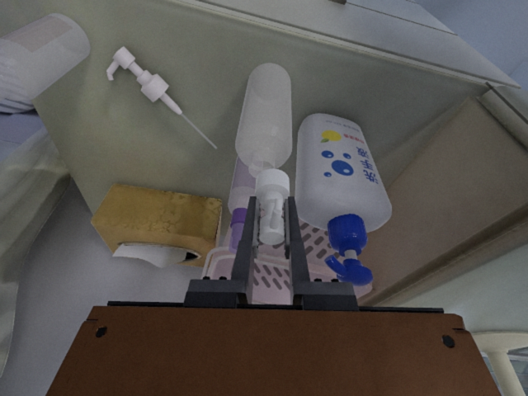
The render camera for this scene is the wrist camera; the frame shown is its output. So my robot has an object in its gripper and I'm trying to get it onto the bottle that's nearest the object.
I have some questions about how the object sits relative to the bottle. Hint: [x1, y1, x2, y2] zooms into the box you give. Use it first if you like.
[190, 80, 360, 250]
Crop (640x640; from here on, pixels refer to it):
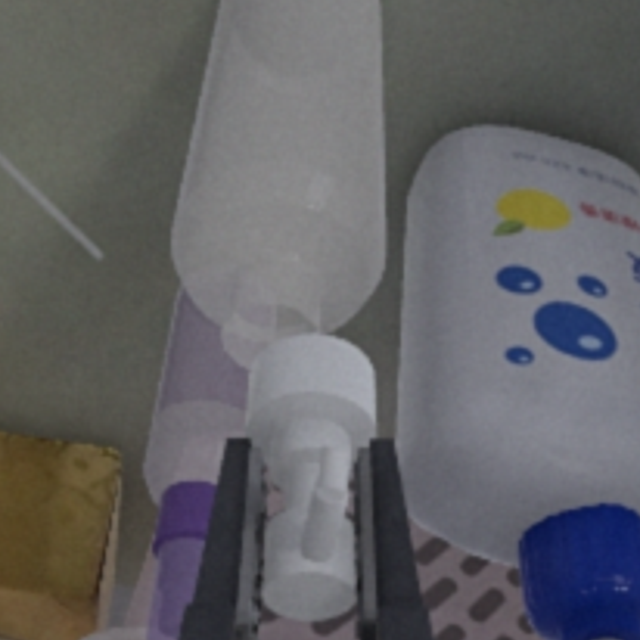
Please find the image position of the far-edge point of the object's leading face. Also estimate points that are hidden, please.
[307, 420]
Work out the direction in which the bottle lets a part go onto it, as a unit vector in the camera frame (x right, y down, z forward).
[0.06, -0.77, 0.64]
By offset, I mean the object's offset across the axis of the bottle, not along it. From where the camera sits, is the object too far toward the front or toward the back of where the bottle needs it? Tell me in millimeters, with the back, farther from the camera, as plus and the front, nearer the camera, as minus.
+9 mm
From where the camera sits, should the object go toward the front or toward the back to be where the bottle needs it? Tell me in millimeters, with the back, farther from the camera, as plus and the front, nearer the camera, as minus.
-9 mm
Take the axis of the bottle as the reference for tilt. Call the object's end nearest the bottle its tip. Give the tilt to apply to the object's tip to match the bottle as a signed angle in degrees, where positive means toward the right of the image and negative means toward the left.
+2.0°
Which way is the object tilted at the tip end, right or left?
Left
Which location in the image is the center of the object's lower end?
[311, 377]
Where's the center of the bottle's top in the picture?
[274, 294]
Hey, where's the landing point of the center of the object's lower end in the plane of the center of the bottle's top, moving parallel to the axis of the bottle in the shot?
[314, 327]
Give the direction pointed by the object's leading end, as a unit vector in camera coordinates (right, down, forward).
[0.02, -0.74, 0.67]
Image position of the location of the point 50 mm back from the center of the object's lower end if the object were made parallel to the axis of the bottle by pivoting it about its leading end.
[300, 594]
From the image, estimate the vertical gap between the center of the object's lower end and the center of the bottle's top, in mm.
15 mm
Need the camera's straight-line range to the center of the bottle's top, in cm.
19.4 cm
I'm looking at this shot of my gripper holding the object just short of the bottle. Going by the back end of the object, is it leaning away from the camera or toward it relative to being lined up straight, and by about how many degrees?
Toward the camera, 2.2°
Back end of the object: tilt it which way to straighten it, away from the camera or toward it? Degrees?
Away from the camera, 2.2°
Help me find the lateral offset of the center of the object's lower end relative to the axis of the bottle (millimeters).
12 mm
